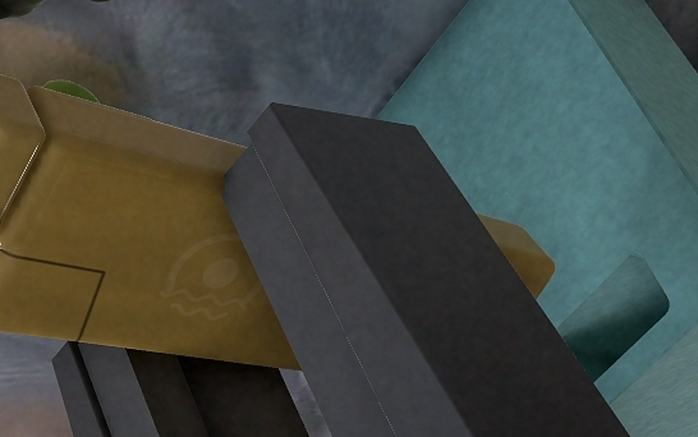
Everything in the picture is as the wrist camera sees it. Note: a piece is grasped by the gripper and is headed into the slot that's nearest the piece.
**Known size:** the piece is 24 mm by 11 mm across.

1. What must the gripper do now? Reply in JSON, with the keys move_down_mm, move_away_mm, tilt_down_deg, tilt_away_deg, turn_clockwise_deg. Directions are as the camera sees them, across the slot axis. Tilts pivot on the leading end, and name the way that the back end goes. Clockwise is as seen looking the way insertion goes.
{"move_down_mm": -0.4, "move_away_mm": 0.2, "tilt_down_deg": 1, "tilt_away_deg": 2, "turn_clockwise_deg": 13}
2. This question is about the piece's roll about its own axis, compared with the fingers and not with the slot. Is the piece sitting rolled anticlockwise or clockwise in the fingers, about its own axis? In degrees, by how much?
16° anticlockwise
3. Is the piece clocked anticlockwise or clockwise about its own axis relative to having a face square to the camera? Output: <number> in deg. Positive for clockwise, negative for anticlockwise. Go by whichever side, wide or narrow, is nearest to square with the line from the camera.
30
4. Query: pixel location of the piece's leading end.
(499, 310)
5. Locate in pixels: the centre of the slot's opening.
(602, 327)
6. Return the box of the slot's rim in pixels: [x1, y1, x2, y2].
[538, 247, 673, 406]
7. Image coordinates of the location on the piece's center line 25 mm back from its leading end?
(367, 283)
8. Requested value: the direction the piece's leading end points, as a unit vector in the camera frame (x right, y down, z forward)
[0.69, 0.22, 0.69]
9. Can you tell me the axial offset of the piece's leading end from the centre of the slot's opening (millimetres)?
23.2
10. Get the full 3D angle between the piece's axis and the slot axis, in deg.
2
